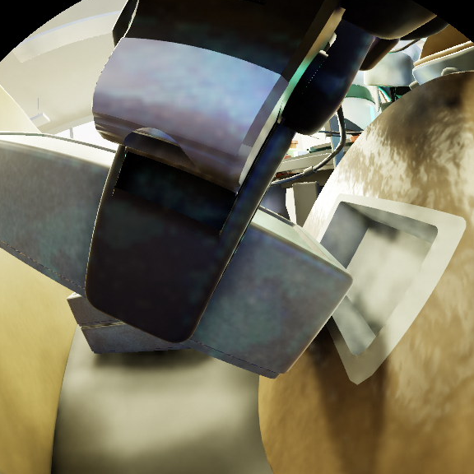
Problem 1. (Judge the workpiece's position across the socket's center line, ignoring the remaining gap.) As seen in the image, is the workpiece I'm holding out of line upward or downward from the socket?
downward
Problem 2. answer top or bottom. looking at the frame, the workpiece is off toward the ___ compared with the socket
bottom
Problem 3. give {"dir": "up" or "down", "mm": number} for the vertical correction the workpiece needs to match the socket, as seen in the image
{"dir": "up", "mm": 14.1}
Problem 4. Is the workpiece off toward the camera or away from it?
away
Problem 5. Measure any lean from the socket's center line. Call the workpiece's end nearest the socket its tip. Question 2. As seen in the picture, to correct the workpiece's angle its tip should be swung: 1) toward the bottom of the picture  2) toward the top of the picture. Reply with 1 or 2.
2
